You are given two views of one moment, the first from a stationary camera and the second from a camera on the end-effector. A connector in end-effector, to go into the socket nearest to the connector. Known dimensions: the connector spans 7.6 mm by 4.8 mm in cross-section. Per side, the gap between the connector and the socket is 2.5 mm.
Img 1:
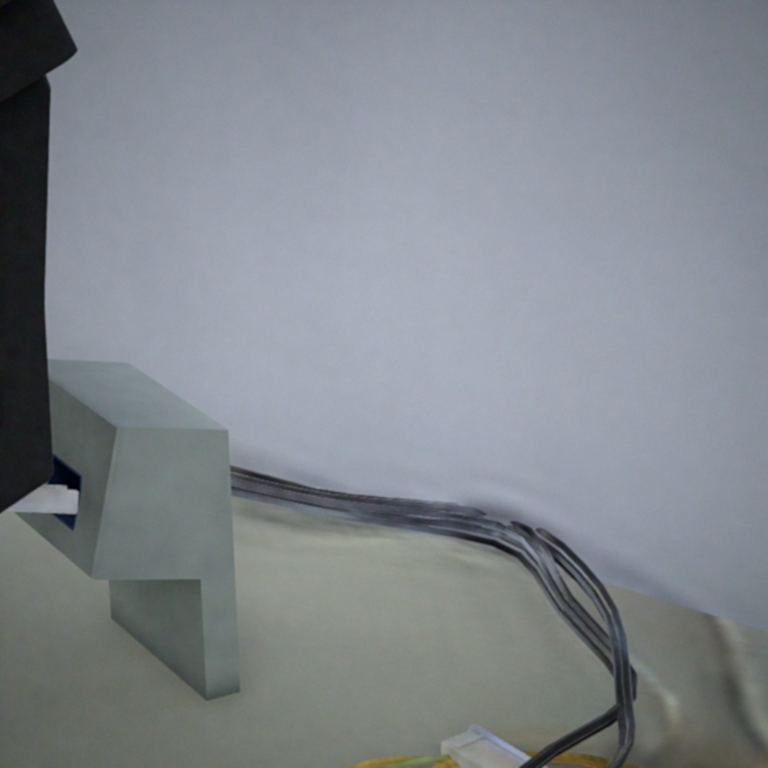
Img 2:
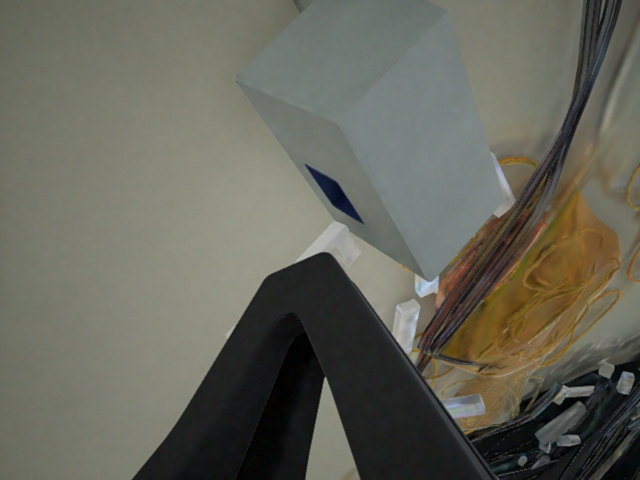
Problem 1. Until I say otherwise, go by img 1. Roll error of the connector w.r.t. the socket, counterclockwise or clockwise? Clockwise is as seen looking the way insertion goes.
Counterclockwise
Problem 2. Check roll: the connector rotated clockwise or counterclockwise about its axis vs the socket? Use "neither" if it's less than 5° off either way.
Counterclockwise
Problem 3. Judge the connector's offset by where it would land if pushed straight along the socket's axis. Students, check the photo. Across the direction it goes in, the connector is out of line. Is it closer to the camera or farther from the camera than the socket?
Closer
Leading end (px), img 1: (72, 499)
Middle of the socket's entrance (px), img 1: (63, 492)
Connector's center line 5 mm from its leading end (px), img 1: (47, 498)
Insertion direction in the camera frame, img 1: [0.84, 0.04, 0.54]
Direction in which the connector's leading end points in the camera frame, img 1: [0.85, 0.06, 0.53]
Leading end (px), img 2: (350, 235)
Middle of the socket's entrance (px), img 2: (334, 194)
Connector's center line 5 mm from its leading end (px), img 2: (333, 252)
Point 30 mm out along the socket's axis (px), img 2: (224, 310)
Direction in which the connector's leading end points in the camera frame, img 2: [0.68, -0.71, 0.17]
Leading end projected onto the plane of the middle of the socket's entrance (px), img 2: (358, 226)
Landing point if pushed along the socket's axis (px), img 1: (85, 499)
